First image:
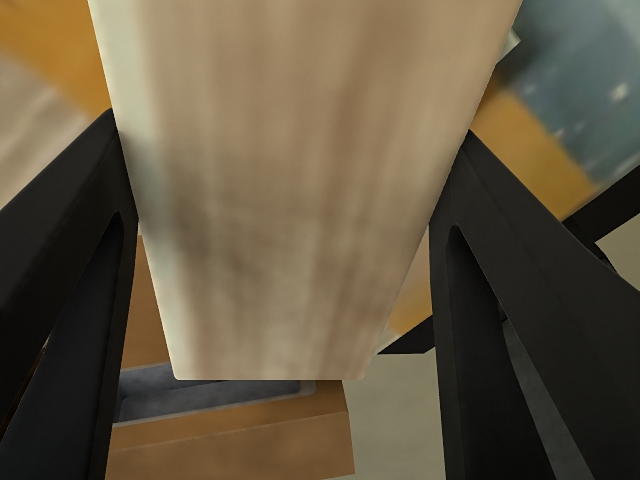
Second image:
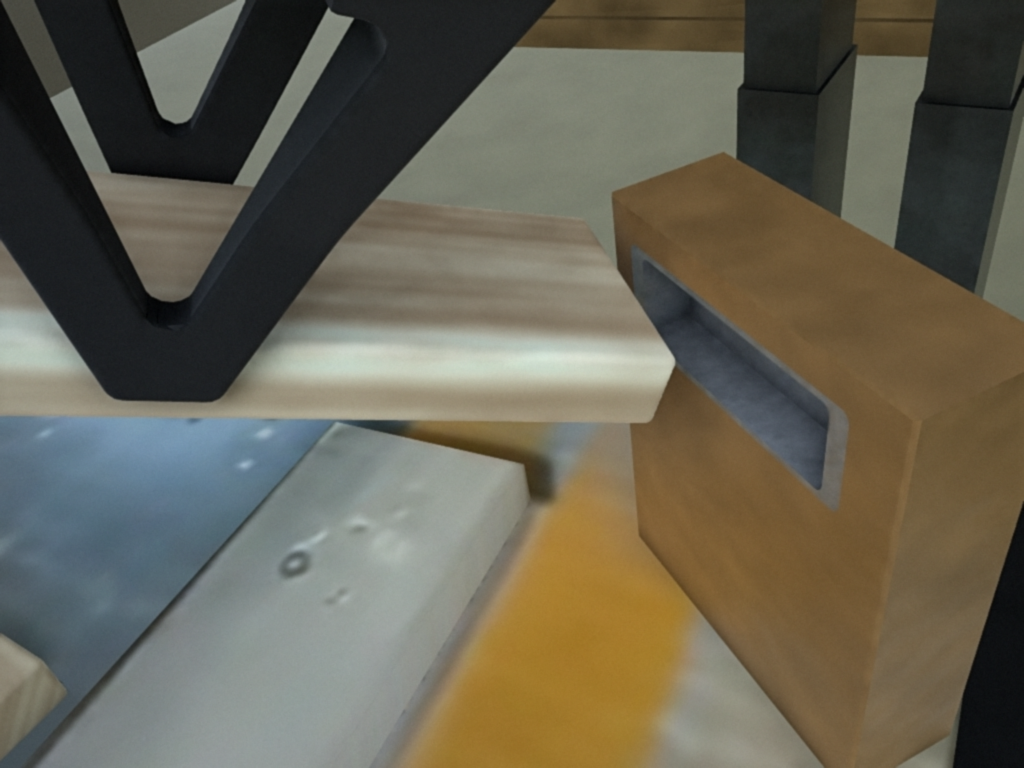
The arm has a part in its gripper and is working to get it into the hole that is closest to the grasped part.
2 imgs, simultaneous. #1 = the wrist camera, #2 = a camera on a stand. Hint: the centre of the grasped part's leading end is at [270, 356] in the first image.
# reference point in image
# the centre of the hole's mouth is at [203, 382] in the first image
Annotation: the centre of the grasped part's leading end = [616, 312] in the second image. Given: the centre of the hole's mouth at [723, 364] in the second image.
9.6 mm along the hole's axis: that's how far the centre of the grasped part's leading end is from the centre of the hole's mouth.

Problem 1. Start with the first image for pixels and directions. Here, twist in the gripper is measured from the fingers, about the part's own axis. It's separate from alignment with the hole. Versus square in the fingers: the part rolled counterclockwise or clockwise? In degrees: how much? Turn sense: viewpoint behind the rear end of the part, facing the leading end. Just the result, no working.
Counterclockwise, 1 deg
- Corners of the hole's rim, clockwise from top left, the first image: [112, 373], [295, 343], [301, 392], [101, 425]
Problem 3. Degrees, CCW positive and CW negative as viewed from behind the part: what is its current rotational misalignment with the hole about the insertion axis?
-5°
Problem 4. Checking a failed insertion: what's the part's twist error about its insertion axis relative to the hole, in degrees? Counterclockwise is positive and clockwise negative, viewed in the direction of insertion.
-5°
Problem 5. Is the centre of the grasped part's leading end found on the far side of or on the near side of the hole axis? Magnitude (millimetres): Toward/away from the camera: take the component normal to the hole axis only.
Near side, 7.1 mm
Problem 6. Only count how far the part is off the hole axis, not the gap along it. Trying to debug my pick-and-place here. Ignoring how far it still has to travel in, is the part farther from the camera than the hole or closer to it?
Closer
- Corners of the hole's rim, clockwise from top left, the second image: [641, 256], [830, 407], [820, 494], [646, 333]
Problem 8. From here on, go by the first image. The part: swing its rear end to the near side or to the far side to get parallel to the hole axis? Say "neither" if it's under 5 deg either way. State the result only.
Far side
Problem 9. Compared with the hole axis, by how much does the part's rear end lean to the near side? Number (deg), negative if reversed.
23
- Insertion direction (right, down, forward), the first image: [0.10, 0.82, 0.57]
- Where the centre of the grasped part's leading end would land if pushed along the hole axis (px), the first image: [275, 381]
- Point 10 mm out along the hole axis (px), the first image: [195, 356]
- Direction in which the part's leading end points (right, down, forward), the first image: [-0.11, 0.57, 0.81]
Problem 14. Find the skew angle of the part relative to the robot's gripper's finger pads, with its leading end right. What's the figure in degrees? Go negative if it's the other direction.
-1
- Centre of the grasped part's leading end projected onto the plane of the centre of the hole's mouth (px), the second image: [661, 294]
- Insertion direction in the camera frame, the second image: [0.90, -0.37, 0.25]
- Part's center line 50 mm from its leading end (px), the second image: [344, 296]
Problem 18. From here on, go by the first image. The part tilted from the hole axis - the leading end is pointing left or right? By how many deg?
Left, 5 deg
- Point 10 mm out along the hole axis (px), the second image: [674, 386]
